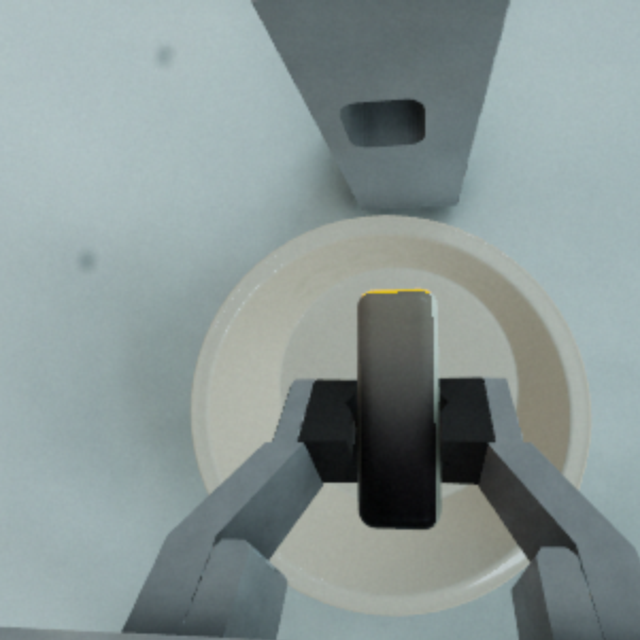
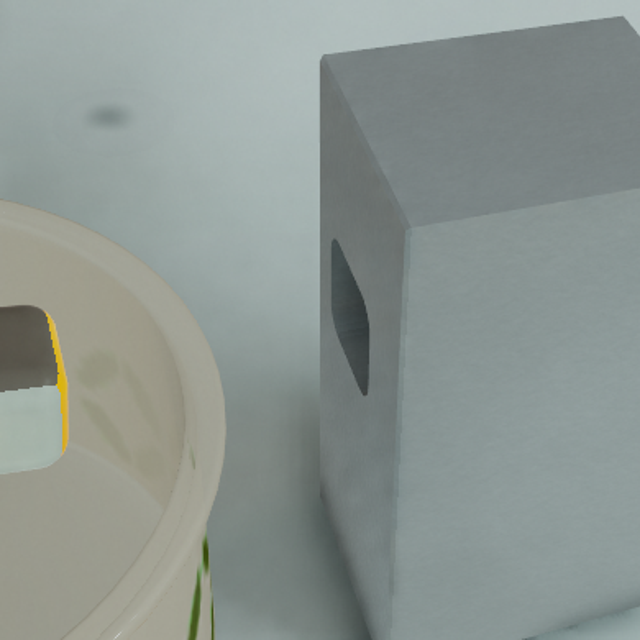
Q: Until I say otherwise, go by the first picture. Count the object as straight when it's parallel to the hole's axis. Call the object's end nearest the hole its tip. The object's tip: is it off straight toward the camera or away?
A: Away, by 6°.

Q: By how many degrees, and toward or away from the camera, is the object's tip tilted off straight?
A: 6 degrees, away from the camera.

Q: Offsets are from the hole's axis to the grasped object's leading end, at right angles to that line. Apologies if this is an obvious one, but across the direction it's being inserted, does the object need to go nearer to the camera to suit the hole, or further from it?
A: further

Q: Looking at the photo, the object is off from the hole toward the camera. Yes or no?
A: Yes

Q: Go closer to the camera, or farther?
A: Farther.

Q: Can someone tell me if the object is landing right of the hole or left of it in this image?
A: It's landing right of it.

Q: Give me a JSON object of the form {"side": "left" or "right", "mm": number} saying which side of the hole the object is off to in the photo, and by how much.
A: {"side": "right", "mm": 2.5}
